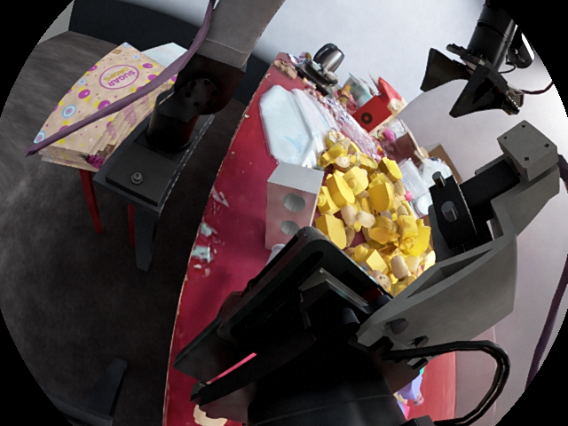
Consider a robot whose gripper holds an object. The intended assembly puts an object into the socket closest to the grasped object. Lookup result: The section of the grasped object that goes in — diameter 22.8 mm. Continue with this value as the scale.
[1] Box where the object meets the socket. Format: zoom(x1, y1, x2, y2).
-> zoom(240, 180, 340, 280)
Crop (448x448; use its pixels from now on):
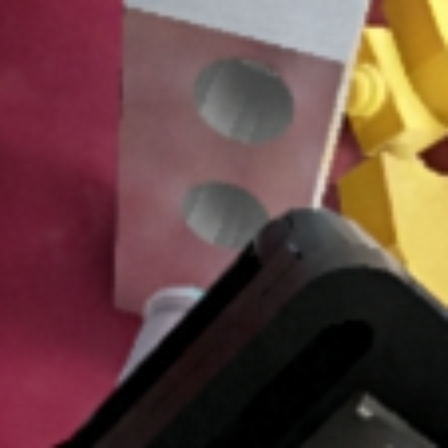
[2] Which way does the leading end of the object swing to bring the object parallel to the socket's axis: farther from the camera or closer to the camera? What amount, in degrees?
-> 0°
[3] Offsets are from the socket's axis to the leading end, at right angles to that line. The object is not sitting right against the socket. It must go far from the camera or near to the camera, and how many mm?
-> Far from the camera, by 6.3 mm.
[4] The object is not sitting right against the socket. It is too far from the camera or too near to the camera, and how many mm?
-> Too near to the camera, by 6.3 mm.
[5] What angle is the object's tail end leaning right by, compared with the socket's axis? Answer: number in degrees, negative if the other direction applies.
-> -1
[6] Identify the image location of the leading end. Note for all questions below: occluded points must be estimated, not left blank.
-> (197, 318)
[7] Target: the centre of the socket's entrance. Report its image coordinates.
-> (226, 216)
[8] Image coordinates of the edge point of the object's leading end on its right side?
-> (245, 338)
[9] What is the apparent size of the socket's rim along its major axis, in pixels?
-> 93 px
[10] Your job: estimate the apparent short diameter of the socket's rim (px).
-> 62 px
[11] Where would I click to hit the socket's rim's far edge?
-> (214, 245)
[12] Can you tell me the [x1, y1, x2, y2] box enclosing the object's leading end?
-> [149, 283, 247, 351]
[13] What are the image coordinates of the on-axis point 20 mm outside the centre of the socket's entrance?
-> (202, 274)
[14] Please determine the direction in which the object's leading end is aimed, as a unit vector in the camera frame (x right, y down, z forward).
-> [0.31, -0.63, 0.71]
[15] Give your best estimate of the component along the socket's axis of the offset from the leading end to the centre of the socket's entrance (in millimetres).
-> 37.1 mm
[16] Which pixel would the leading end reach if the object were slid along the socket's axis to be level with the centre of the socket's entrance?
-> (242, 205)
